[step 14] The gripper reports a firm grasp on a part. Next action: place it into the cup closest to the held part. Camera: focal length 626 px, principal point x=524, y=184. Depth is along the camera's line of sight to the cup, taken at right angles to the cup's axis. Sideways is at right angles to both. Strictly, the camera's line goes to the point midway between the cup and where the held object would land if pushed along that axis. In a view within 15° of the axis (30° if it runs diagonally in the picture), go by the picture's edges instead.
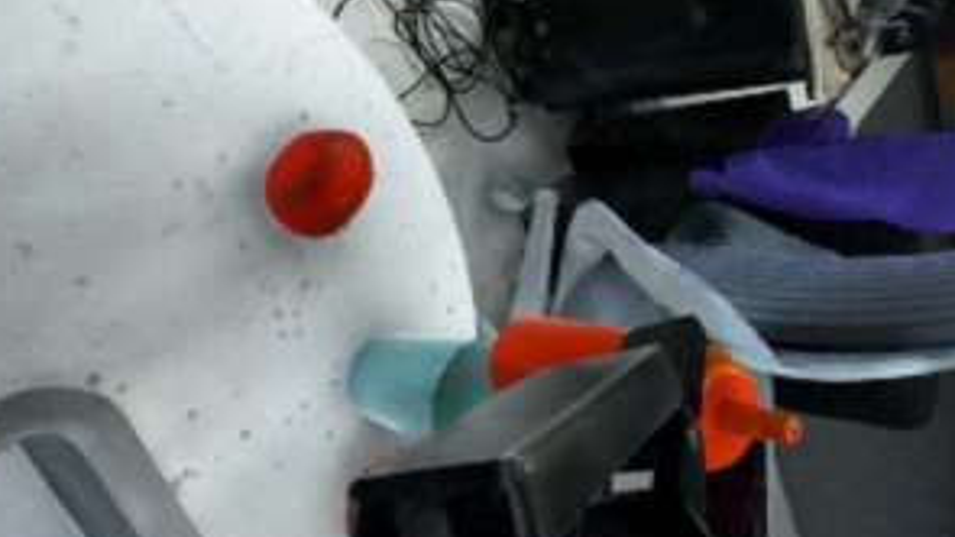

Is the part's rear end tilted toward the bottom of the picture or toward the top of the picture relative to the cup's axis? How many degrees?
7.8° down
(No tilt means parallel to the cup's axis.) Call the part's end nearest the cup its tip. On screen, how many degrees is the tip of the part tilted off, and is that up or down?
7.8°, up
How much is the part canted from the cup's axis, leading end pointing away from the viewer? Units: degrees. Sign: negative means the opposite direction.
+15.1
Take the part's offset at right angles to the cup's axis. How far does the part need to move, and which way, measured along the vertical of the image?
18.8 mm toward the bottom
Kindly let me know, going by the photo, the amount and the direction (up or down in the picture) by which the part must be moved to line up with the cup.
Down, 18.8 mm
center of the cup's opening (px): x=476, y=400
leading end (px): x=527, y=359
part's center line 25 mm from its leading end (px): x=564, y=375
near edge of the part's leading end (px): x=490, y=348
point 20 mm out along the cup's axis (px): x=512, y=410
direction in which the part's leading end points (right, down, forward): [-0.51, 0.02, 0.86]
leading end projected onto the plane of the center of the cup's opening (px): x=483, y=351
